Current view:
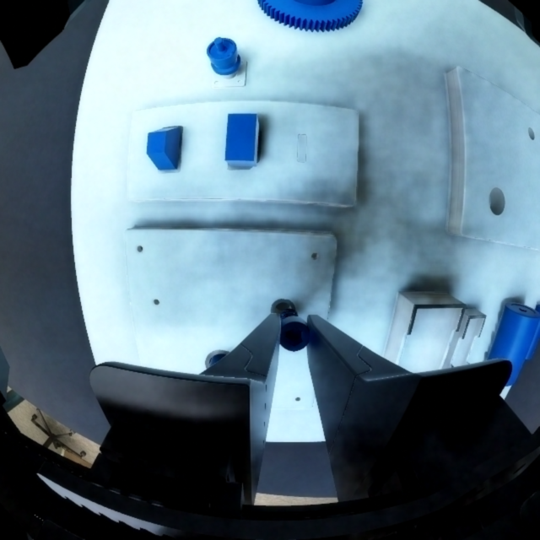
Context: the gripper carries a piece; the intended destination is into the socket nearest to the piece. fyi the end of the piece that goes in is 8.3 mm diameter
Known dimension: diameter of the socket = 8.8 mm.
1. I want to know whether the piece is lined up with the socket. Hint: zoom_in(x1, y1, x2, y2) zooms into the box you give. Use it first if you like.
zoom_in(260, 270, 360, 370)
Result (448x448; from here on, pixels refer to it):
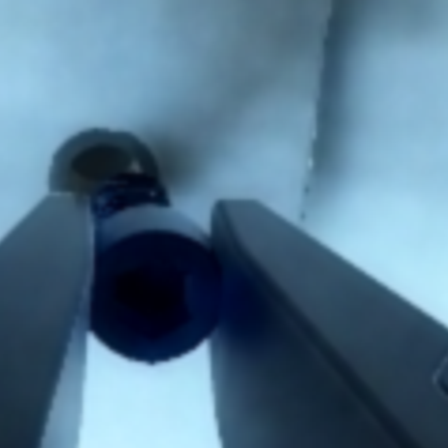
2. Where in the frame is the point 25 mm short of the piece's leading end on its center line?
(151, 286)
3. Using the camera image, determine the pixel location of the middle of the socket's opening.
(103, 180)
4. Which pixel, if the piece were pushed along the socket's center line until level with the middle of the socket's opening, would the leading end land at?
(129, 189)
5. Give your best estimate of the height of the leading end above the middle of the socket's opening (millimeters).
4 mm
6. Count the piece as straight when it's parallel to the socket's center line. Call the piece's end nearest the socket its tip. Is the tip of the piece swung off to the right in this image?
No.
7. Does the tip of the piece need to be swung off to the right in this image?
Yes.
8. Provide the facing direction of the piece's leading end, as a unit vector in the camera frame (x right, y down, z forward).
[0.00, -0.12, 0.99]
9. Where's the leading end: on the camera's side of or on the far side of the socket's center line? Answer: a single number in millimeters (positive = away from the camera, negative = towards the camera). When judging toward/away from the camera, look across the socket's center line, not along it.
2
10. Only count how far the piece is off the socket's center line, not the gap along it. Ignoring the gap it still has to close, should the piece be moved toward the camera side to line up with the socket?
Yes
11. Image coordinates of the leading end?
(131, 205)
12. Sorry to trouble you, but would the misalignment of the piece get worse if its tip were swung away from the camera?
Yes
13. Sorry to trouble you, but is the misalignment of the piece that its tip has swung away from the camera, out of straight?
Yes
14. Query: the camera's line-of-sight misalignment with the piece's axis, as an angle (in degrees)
18°
